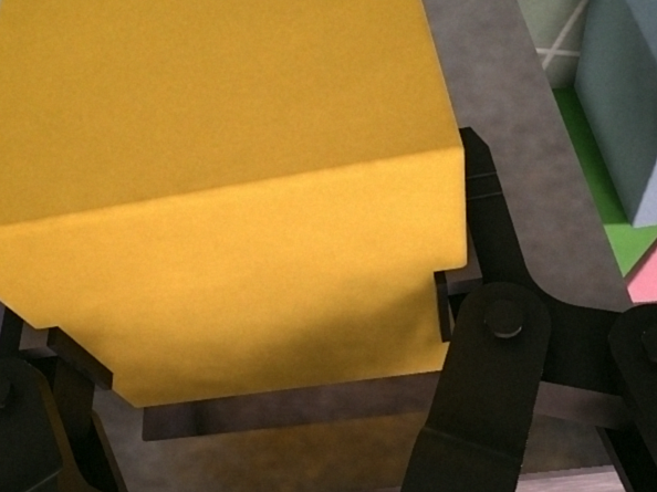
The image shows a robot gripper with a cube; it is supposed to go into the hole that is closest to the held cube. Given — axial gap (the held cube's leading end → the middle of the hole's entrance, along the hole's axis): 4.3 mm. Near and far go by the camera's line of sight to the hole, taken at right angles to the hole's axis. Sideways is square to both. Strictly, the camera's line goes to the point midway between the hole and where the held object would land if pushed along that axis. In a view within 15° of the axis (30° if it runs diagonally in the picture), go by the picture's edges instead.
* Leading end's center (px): (282, 245)
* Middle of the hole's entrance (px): (292, 269)
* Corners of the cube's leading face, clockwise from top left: (149, 158), (407, 104), (470, 367), (134, 413)
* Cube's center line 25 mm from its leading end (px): (256, 184)
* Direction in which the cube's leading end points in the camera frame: [0.26, 0.56, 0.79]
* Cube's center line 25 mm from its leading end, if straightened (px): (249, 187)
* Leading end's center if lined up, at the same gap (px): (287, 261)
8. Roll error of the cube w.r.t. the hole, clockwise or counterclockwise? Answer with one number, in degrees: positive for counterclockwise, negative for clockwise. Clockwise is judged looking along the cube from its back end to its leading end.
0.9
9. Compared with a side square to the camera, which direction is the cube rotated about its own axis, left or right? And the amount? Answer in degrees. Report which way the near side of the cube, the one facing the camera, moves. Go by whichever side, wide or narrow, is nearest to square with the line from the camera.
16.3° left
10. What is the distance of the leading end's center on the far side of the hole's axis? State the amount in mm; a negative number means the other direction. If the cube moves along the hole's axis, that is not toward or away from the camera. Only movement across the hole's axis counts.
4
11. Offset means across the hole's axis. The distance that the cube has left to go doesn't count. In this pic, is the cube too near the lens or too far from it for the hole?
Too far
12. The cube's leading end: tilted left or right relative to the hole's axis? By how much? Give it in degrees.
3.3° left
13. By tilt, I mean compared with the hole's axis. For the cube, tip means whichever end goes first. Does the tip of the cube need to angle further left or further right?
Further right
